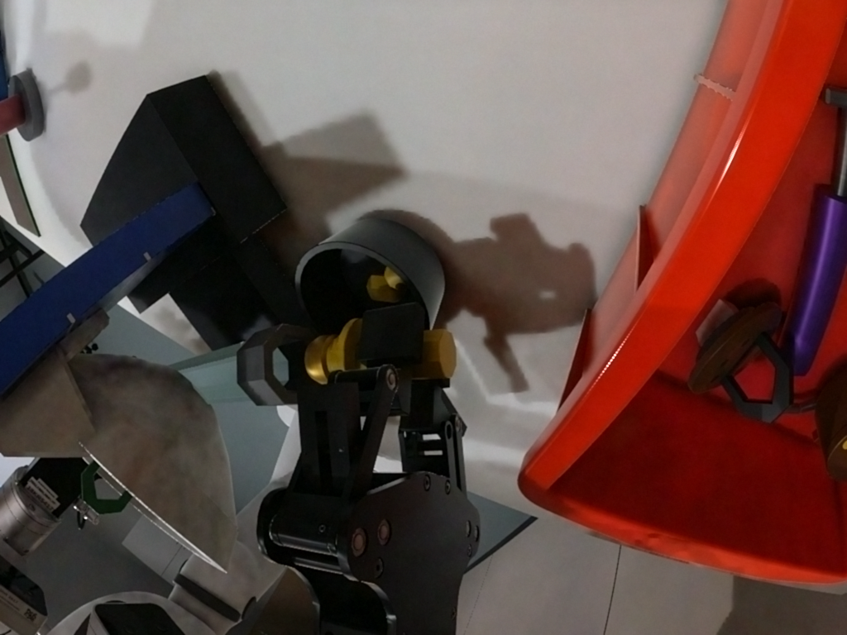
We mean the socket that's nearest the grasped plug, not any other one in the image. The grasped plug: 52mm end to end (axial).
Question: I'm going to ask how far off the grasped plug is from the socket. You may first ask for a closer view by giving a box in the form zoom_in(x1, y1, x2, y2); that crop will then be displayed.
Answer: zoom_in(160, 180, 480, 500)
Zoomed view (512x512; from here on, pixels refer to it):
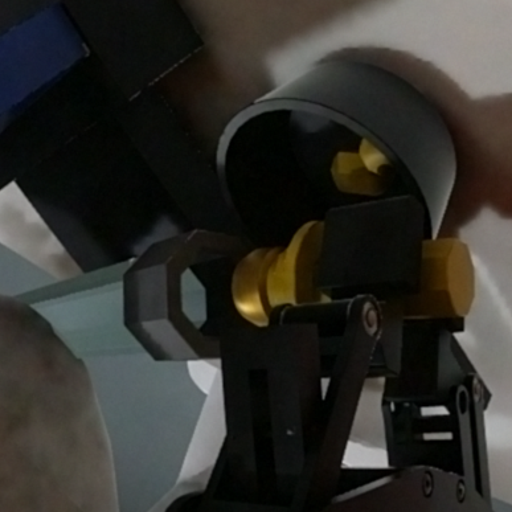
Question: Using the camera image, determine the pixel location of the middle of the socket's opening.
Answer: (219, 294)
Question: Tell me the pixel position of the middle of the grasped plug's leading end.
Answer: (251, 288)
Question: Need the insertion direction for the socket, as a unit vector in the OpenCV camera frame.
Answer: [-0.80, 0.19, 0.57]
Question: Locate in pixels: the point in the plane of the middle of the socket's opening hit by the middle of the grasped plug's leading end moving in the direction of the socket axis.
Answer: (243, 289)
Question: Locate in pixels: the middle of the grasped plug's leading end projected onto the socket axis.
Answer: (227, 292)
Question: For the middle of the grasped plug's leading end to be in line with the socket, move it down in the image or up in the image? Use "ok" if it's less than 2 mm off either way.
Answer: ok
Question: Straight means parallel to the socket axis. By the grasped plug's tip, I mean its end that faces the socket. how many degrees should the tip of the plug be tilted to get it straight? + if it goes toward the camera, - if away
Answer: -12°
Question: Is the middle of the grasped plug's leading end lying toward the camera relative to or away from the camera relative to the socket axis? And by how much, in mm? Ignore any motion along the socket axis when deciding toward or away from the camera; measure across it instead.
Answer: Away, 7.3 mm
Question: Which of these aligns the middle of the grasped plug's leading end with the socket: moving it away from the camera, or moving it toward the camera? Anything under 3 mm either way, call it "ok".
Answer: Toward
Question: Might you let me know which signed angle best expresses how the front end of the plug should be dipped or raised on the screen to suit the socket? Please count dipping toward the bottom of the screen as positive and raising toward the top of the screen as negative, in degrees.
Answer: +6°
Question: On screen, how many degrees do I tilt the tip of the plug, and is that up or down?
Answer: 6°, down
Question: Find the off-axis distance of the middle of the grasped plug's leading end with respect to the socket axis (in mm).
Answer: 7.3 mm
